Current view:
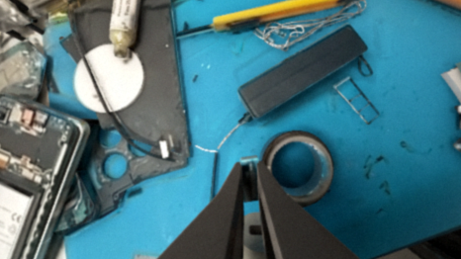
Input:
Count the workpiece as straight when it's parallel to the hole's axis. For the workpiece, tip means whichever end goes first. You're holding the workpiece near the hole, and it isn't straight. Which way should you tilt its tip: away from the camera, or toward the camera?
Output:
toward
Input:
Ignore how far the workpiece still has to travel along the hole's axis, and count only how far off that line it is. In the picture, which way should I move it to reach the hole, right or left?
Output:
right
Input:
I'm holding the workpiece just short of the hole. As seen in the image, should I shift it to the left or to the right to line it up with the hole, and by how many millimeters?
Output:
To the right, 5 mm
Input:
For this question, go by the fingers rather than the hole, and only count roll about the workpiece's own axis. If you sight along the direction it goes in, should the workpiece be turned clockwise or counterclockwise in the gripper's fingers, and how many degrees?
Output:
Clockwise, 7 degrees
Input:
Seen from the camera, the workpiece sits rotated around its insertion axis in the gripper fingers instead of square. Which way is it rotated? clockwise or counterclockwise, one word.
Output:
counterclockwise
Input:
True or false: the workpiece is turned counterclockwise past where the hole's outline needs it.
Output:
True
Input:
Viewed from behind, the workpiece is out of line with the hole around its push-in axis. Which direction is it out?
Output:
Counterclockwise
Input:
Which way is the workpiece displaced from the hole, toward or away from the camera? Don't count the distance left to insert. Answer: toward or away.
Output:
away
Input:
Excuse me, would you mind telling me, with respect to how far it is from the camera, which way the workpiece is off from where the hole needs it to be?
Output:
Too far from the camera
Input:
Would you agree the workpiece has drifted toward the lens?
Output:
No
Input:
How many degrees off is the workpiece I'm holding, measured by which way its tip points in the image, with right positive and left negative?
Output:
3°
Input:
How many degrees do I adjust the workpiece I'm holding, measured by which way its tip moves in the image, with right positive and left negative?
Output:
-3°
